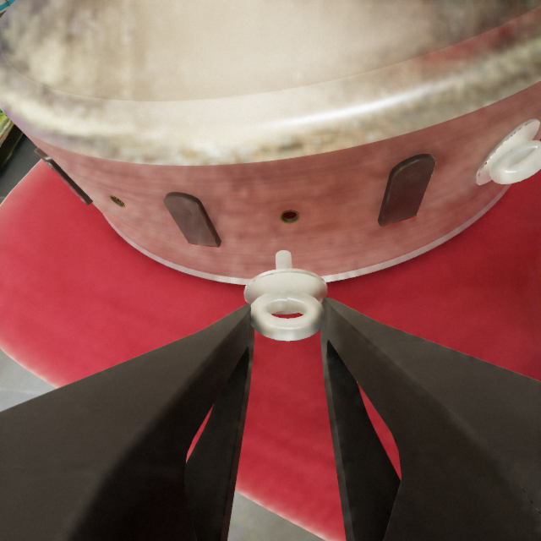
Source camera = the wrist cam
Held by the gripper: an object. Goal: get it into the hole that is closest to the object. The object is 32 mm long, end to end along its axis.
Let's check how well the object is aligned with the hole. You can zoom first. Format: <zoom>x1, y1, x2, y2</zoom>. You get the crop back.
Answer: <zoom>200, 160, 390, 350</zoom>
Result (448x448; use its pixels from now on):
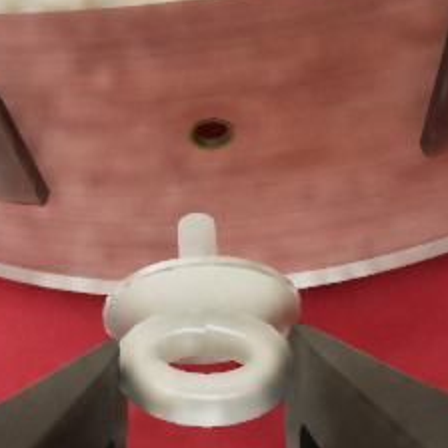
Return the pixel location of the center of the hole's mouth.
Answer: (211, 135)
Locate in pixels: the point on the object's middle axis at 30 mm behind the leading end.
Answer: (208, 412)
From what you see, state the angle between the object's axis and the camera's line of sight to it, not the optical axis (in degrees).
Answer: 52 degrees
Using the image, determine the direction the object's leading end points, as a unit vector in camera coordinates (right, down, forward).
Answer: [-0.02, -0.82, 0.57]
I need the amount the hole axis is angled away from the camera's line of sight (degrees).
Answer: 50 degrees
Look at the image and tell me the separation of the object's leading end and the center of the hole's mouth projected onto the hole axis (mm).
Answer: 19.1 mm
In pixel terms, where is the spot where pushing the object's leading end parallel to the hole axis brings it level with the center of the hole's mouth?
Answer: (193, 126)
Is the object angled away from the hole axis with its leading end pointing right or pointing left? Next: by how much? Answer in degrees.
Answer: Left, 1 degree
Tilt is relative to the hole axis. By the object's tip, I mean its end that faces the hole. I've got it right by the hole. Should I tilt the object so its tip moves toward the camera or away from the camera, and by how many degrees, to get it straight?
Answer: Tip toward the camera, 5°
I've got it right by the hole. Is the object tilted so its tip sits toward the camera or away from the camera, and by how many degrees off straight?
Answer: Tip away from the camera, 5°
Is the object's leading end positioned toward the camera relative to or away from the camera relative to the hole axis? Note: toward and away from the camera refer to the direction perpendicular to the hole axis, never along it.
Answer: Toward
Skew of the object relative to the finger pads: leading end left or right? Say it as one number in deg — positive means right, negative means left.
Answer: -4
